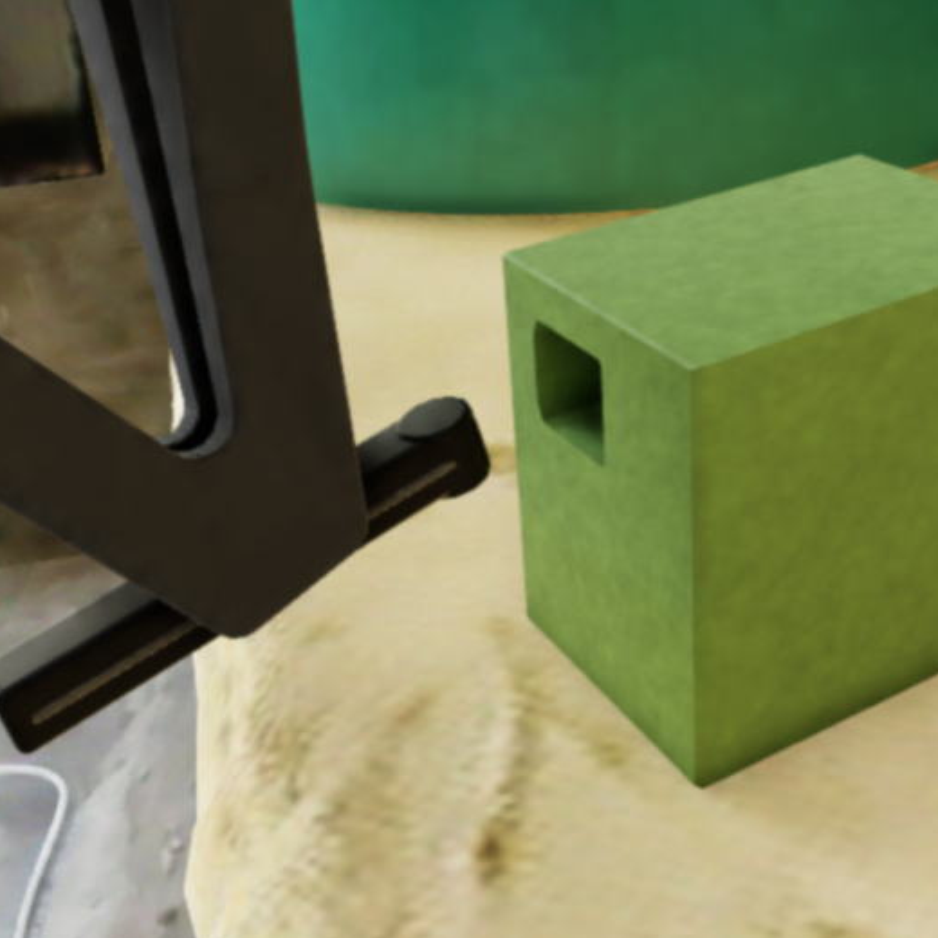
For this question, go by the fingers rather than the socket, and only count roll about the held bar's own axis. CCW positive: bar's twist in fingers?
-15°

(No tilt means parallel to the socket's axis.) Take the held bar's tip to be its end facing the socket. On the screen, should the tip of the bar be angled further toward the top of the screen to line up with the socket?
No

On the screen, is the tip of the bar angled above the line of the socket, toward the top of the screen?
Yes

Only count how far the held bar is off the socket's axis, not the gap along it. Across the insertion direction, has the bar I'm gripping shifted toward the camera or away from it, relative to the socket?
It has shifted toward the camera.

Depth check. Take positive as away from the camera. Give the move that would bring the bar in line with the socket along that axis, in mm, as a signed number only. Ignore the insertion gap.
+3.1

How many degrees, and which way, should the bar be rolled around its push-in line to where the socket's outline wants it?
6° clockwise.

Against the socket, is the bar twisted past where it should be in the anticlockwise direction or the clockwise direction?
anticlockwise
